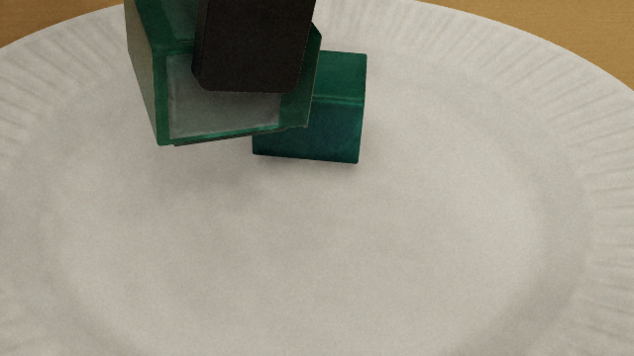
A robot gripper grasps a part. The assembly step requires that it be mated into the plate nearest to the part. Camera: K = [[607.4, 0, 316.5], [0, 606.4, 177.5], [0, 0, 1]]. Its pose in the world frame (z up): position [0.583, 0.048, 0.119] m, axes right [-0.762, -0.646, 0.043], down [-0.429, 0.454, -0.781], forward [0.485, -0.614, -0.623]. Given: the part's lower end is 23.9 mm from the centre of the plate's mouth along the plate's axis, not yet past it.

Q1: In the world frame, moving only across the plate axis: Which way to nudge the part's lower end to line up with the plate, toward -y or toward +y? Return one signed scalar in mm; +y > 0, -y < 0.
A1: -16.1
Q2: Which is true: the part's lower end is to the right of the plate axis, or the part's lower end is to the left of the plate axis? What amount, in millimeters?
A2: 23.1 mm left
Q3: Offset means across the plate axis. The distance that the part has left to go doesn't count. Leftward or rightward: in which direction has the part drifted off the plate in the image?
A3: Leftward
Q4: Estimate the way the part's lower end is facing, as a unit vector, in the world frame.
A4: [0.13, 0.00, -0.99]
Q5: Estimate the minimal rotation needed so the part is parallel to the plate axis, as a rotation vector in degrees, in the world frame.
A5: [0, 7, 0]
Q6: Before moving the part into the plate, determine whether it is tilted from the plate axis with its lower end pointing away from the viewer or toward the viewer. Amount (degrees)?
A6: 5.2 degrees away
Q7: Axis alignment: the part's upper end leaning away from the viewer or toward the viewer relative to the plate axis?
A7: Toward
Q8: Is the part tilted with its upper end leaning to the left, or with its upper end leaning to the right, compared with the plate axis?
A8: Right
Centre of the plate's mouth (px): (300,162)
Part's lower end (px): (214,90)
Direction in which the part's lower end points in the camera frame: [-0.14, 0.72, 0.68]
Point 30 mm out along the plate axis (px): (303,70)
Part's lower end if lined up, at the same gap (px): (302,90)
